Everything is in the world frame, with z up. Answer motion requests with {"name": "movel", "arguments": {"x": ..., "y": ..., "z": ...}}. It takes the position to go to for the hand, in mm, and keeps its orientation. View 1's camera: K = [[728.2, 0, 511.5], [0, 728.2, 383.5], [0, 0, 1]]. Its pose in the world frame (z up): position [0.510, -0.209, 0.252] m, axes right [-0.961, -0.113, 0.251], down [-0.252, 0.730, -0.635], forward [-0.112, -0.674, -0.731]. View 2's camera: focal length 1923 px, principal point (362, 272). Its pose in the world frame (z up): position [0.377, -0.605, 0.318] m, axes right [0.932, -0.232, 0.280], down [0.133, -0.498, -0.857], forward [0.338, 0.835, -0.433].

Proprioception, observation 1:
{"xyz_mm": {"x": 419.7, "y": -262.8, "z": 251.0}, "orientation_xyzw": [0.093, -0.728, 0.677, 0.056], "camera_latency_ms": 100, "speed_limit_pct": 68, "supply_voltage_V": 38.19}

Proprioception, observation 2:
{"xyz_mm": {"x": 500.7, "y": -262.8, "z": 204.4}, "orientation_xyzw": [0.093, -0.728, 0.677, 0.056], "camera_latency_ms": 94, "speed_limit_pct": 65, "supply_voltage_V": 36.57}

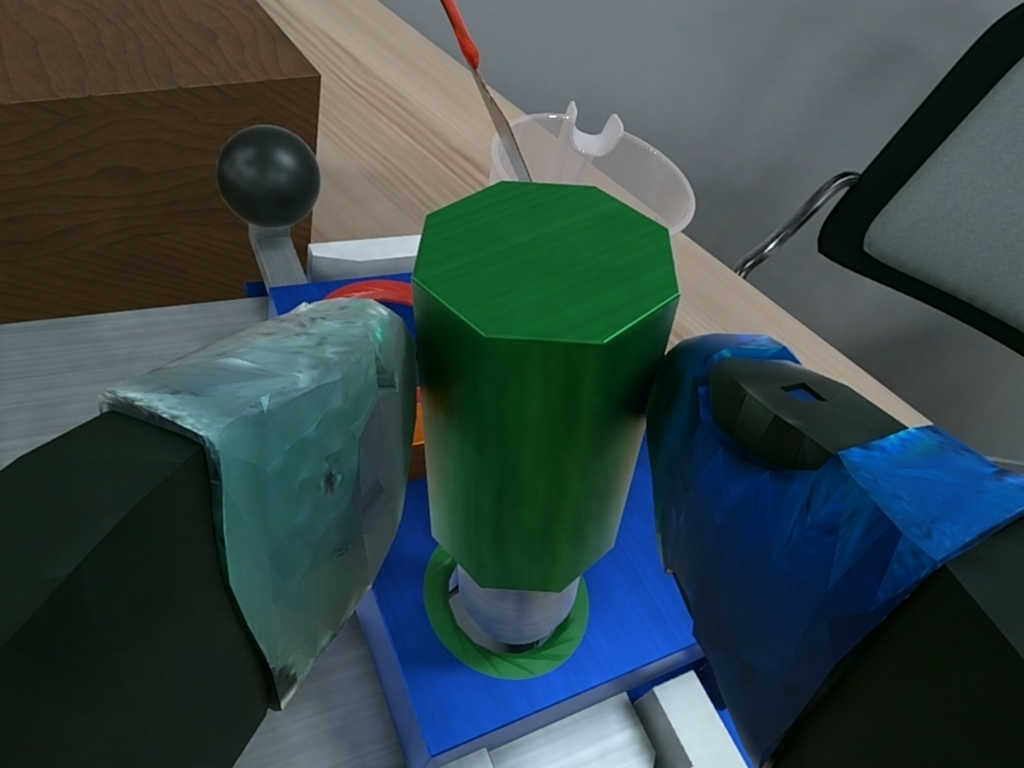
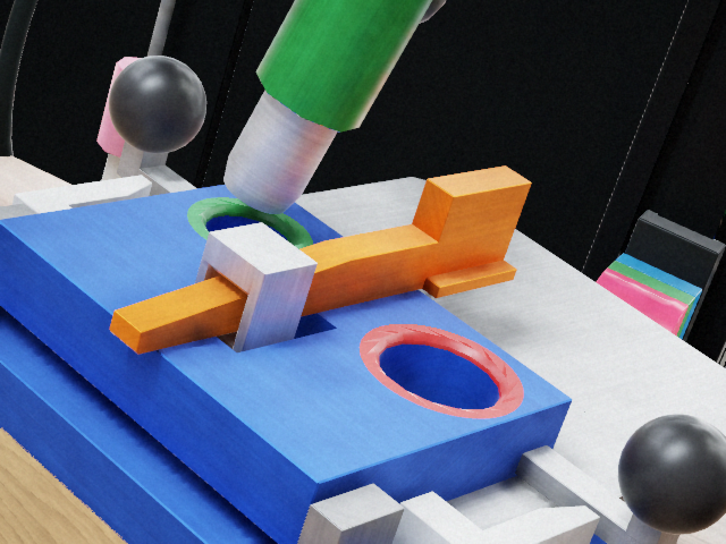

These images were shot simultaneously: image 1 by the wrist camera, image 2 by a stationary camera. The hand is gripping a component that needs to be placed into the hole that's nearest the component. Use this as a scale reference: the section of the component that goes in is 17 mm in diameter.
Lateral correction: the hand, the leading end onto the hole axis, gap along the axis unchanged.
{"name": "movel", "arguments": {"x": 500.9, "y": -266.5, "z": 204.4}}
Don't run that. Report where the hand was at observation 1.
{"x": 419.7, "y": -262.8, "z": 251.0}
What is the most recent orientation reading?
[0.093, -0.728, 0.677, 0.056]
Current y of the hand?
-262.8 mm
